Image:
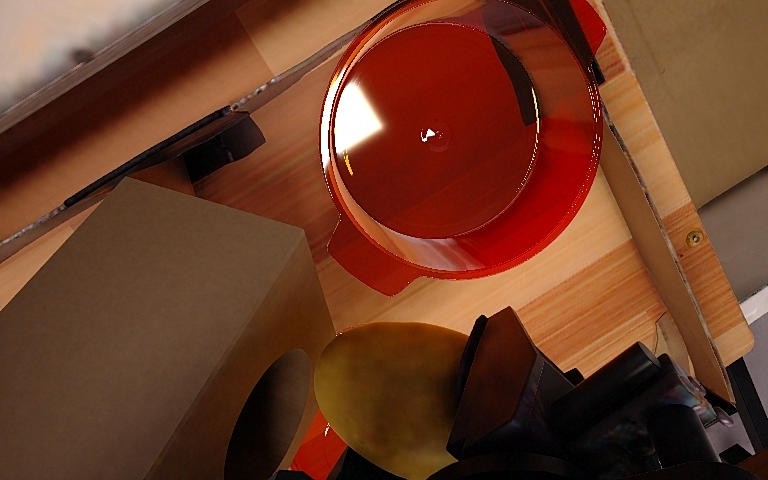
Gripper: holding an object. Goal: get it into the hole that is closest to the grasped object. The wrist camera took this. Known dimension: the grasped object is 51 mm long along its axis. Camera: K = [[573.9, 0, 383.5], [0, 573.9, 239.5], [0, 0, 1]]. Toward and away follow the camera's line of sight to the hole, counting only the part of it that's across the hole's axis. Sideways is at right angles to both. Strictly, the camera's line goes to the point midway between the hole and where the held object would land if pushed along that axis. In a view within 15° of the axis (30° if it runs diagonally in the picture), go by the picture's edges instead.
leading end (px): (319, 362)
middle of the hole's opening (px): (271, 423)
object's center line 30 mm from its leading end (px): (444, 407)
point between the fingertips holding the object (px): (456, 407)
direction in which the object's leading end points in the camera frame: [-0.94, -0.27, 0.22]
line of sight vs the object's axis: 74.8 degrees
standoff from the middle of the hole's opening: 5 mm
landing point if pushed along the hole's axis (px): (298, 355)
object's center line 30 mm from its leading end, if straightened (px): (443, 409)

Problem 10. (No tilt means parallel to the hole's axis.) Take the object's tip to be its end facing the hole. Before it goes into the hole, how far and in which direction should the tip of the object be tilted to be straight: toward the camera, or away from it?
4.6° away from the camera

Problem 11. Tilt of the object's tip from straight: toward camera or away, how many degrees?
Toward, 4.6°

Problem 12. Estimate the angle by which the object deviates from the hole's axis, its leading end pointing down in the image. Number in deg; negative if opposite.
1.3
